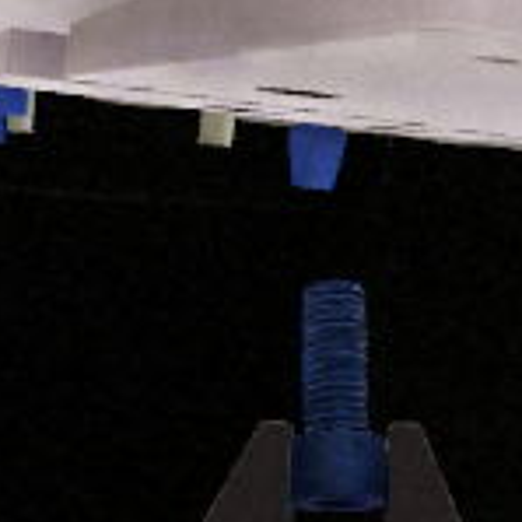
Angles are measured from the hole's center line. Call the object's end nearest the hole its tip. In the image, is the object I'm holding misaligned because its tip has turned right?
No

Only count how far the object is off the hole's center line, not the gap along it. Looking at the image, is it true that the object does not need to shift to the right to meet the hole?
Yes

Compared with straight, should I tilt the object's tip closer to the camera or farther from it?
Closer to the camera.

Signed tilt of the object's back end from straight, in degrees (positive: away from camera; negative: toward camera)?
-29°

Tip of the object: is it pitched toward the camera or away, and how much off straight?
Away, 29°
